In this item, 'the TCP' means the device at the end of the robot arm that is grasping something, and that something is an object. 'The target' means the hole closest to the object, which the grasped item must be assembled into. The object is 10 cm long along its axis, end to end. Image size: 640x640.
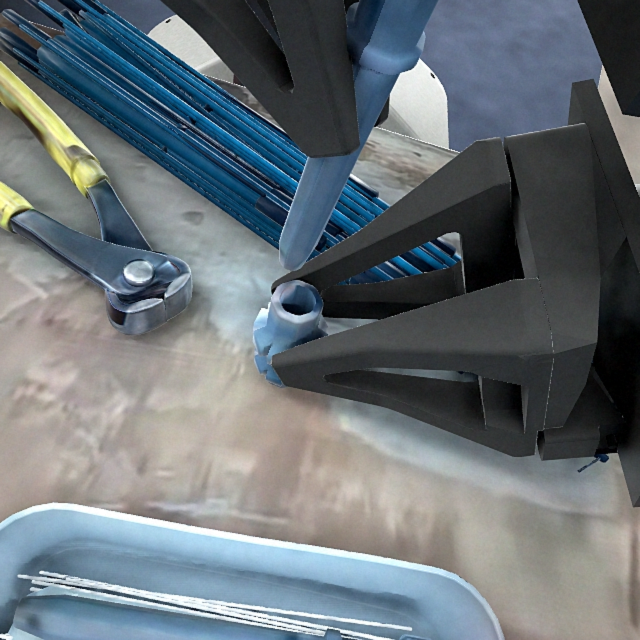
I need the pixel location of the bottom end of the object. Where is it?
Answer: (291, 260)

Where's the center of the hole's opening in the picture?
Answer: (297, 300)

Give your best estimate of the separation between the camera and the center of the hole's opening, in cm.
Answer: 18.1 cm

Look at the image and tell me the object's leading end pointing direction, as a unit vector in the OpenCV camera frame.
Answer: [-0.26, 0.44, 0.86]

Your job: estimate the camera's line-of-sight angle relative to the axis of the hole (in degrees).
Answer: 36°

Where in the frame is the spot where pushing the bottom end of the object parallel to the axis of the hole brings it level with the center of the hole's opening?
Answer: (286, 285)

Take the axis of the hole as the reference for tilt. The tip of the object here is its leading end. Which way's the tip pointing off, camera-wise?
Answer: Away from the camera.

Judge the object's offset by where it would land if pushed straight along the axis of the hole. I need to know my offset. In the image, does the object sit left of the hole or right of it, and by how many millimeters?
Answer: Left of it, 4.2 mm

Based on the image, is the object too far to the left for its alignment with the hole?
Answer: Yes

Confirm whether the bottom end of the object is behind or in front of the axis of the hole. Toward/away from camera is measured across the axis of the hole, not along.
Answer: Behind

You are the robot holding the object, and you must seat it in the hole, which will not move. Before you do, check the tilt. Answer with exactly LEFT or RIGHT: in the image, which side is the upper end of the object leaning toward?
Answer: RIGHT

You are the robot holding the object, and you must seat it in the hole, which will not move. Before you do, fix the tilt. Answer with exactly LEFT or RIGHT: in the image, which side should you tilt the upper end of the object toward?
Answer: LEFT
